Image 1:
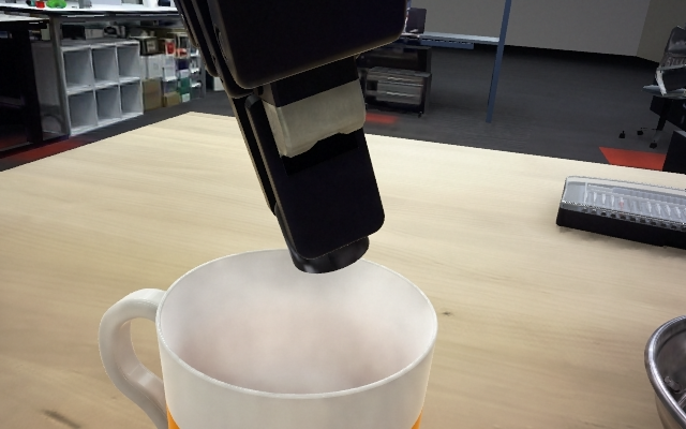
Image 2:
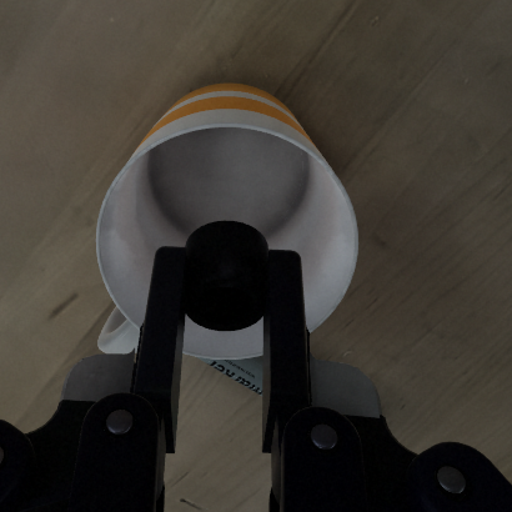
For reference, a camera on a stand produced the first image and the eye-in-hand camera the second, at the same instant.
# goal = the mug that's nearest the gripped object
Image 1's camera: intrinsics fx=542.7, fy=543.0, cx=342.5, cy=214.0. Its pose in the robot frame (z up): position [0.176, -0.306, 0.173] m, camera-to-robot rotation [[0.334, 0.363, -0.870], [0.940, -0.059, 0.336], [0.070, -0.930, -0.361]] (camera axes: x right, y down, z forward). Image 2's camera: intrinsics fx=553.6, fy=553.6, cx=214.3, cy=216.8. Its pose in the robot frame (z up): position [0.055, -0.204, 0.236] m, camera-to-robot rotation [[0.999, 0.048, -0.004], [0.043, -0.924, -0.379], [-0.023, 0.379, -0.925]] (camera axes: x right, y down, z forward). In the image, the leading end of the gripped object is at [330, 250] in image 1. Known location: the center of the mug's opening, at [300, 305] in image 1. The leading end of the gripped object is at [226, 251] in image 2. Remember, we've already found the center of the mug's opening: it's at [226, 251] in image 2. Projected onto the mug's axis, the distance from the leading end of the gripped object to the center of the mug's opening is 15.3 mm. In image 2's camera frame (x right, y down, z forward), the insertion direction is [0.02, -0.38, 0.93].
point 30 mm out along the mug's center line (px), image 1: [305, 198]
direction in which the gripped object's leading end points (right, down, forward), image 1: [0.25, 0.86, 0.45]
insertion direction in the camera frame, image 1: [-0.07, 0.93, 0.36]
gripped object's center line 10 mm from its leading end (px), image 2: [225, 282]
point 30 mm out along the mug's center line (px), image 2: [225, 310]
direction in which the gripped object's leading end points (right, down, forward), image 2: [0.04, -0.67, 0.74]
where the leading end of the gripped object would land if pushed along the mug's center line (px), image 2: [226, 226]
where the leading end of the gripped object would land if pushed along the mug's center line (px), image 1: [327, 302]
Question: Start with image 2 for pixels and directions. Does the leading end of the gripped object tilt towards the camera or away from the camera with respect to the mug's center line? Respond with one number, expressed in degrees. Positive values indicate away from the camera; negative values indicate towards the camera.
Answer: -20
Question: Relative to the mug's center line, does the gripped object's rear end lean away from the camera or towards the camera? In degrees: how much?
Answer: 20° away
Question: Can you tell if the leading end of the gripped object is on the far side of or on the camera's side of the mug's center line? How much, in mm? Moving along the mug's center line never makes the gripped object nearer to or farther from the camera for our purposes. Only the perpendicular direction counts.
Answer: 7.6 mm to the camera's side
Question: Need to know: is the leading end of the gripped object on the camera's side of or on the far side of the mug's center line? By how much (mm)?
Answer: 7.6 mm to the camera's side
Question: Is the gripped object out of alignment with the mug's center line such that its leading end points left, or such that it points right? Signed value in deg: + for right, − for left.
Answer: +1
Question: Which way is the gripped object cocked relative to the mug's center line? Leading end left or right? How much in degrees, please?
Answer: 1° right
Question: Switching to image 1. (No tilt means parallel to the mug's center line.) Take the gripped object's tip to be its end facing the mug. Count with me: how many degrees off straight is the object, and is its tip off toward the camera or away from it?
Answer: 6 degrees, away from the camera.
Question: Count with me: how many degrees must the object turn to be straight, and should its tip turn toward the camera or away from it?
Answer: 6 degrees, toward the camera.
